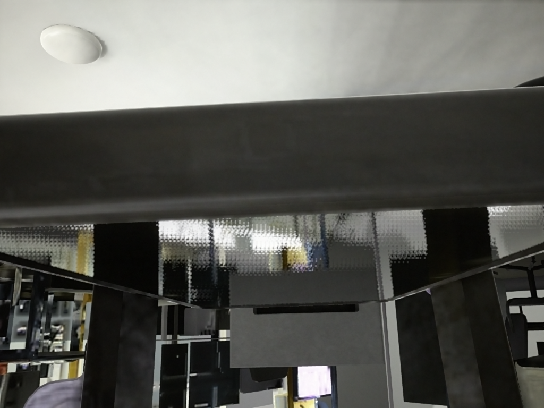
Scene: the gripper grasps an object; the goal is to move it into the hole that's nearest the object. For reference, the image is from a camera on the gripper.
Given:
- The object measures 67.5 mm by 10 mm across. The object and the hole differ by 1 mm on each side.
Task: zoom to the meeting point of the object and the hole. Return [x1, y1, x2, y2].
[200, 110, 440, 350]
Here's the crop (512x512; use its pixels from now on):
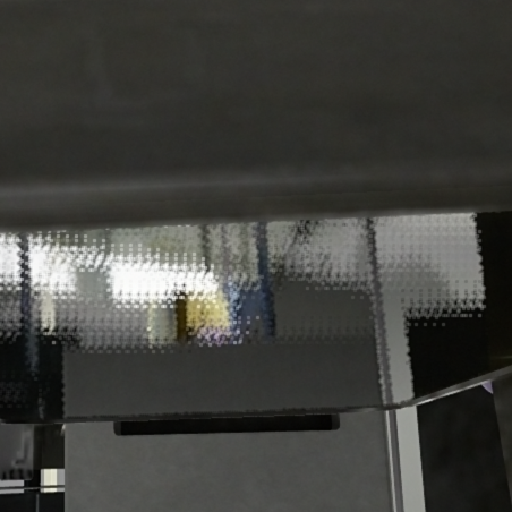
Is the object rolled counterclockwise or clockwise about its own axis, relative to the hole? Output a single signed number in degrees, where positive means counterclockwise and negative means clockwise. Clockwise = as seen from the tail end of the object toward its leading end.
+1
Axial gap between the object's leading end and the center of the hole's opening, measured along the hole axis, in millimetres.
Unclear when looking along the axis: probably 118 to 150 mm. A side view would help.
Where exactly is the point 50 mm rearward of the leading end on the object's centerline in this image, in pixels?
[194, 355]
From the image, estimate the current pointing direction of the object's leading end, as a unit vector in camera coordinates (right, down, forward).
[0.05, 0.27, 0.96]
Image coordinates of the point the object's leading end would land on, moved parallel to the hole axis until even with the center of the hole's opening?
[208, 427]
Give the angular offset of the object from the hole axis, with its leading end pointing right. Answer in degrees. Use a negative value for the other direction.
-1
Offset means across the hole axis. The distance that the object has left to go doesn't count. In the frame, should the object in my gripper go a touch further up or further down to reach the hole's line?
up
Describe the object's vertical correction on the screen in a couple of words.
Move it up
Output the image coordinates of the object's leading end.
[198, 389]
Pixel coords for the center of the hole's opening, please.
[225, 413]
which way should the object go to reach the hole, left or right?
right
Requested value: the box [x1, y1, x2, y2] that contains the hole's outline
[113, 390, 340, 435]
